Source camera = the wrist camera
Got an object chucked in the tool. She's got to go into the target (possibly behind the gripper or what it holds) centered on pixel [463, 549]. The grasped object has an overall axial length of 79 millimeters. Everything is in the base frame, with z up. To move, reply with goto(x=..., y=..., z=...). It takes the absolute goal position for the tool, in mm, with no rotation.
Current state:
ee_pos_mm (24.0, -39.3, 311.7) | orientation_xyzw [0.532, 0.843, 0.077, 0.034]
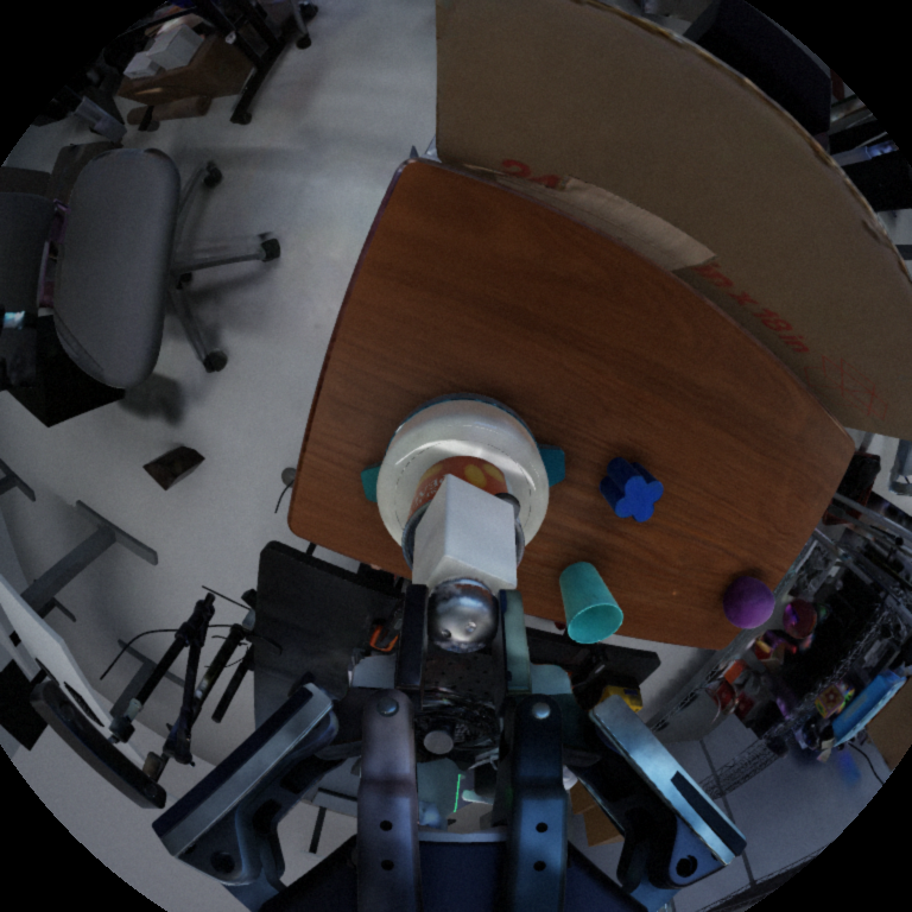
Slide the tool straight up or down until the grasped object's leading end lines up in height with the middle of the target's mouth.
goto(x=24.0, y=-39.3, z=305.8)
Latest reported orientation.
[0.532, 0.843, 0.077, 0.034]
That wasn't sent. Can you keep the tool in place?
goto(x=24.0, y=-39.3, z=311.7)
